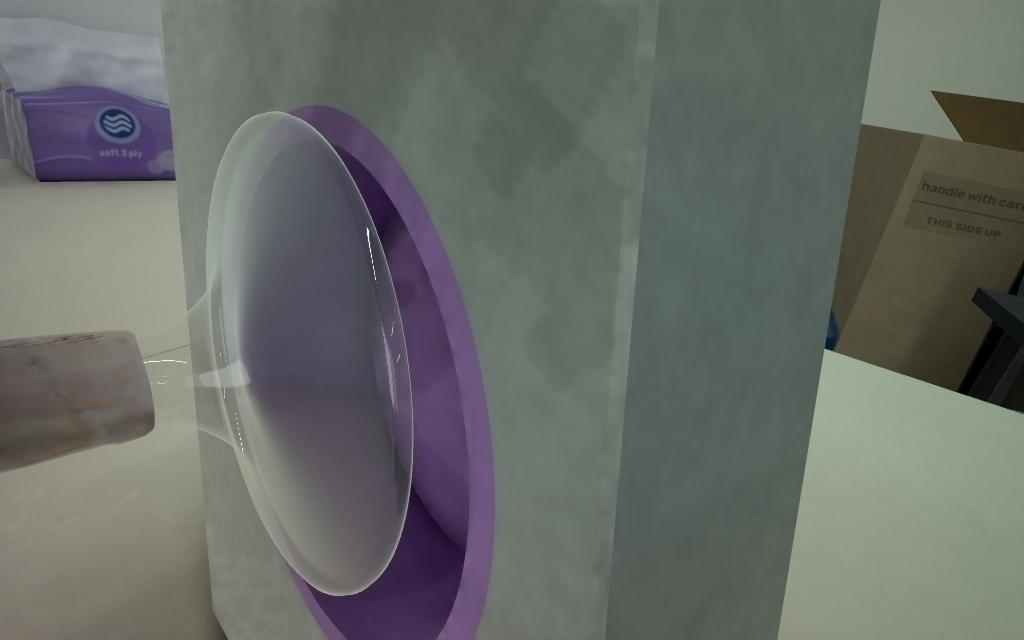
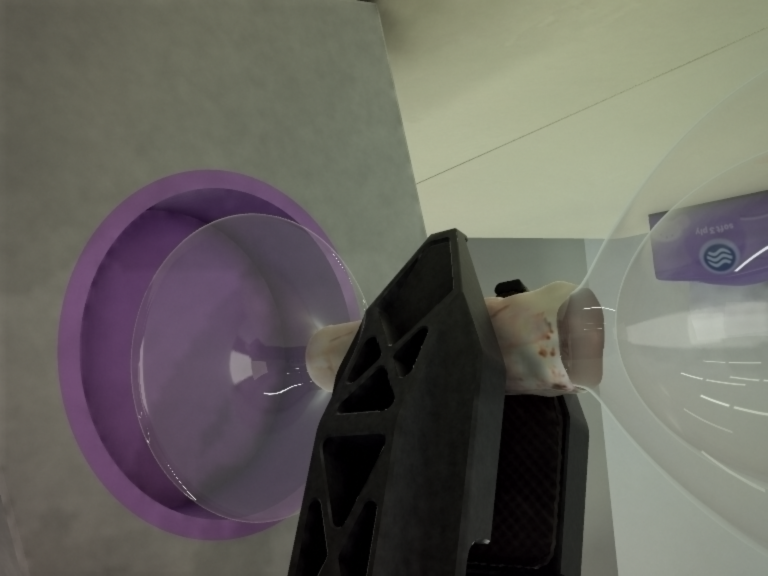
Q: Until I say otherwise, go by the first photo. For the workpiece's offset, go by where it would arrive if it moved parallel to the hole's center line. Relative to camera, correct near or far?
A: Near

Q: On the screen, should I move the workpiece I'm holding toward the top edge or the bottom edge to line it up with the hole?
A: bottom

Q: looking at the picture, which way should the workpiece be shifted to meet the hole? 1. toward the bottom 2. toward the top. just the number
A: 1

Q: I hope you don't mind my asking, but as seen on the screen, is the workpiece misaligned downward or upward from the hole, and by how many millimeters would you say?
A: Upward, 7 mm
